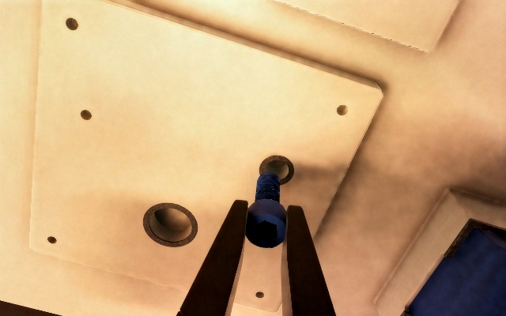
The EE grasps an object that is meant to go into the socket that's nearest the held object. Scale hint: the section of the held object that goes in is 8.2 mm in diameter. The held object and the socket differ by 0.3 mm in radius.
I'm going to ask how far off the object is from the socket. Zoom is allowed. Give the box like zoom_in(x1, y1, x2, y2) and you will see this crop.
zoom_in(200, 130, 310, 240)
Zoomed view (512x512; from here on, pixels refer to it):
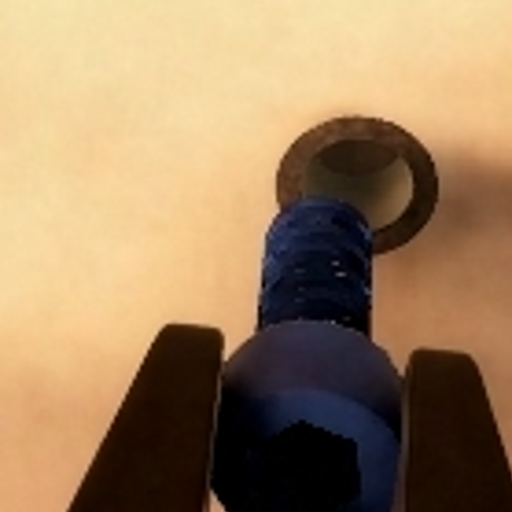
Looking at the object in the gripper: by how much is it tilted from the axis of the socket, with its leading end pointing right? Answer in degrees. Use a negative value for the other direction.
+1
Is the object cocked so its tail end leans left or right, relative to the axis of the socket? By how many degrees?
1° left
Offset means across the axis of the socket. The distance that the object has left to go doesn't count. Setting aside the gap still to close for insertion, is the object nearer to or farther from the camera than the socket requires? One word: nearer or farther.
farther
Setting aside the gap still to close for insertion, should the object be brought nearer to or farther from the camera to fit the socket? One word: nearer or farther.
nearer
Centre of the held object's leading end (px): (318,242)
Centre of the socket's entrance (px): (356,188)
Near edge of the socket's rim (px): (357,138)
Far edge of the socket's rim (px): (355,237)
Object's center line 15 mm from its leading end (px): (313,356)
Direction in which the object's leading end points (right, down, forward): [0.06, -0.47, 0.88]
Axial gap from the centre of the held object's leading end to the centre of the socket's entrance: 0.0051 m
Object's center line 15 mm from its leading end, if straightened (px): (315,355)
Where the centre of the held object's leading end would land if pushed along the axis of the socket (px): (319,208)
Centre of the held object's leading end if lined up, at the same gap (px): (356,221)
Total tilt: 1°
